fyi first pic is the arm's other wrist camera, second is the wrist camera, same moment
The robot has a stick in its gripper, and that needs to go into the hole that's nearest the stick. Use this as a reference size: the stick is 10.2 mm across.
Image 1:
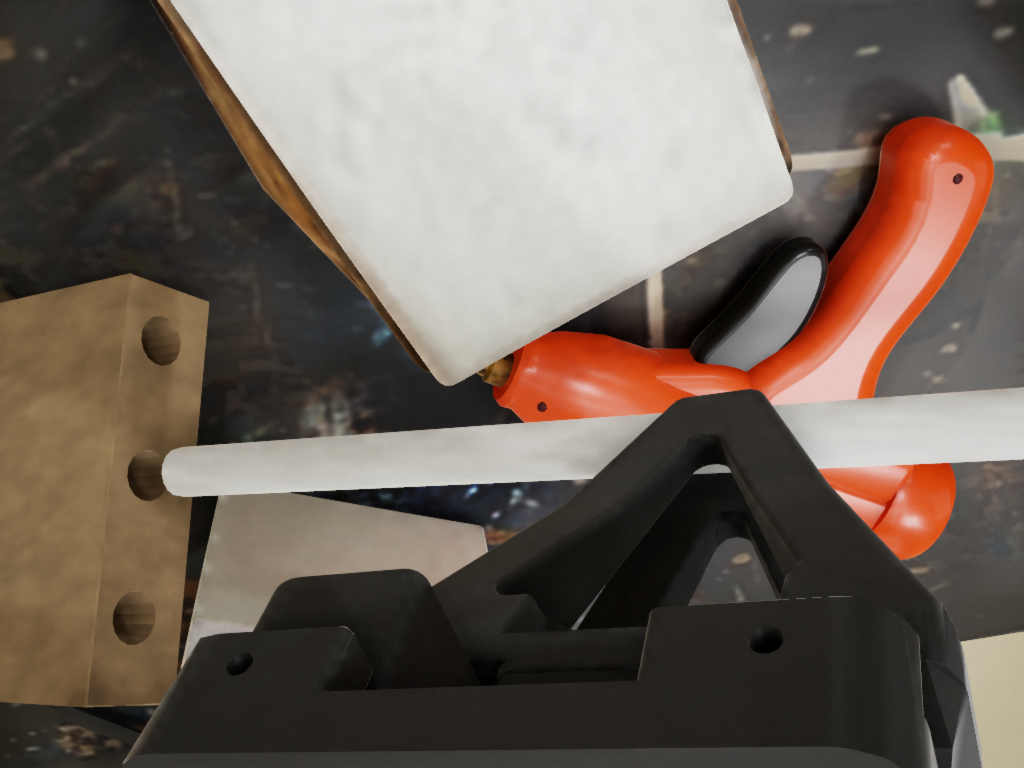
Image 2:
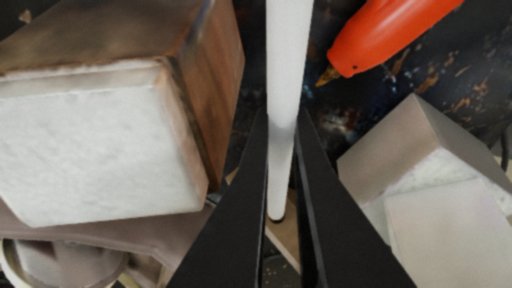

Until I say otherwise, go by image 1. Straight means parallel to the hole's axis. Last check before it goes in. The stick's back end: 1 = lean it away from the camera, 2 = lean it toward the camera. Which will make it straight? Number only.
2
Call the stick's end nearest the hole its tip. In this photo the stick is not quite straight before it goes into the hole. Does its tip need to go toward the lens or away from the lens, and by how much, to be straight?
Away from the lens, 4°
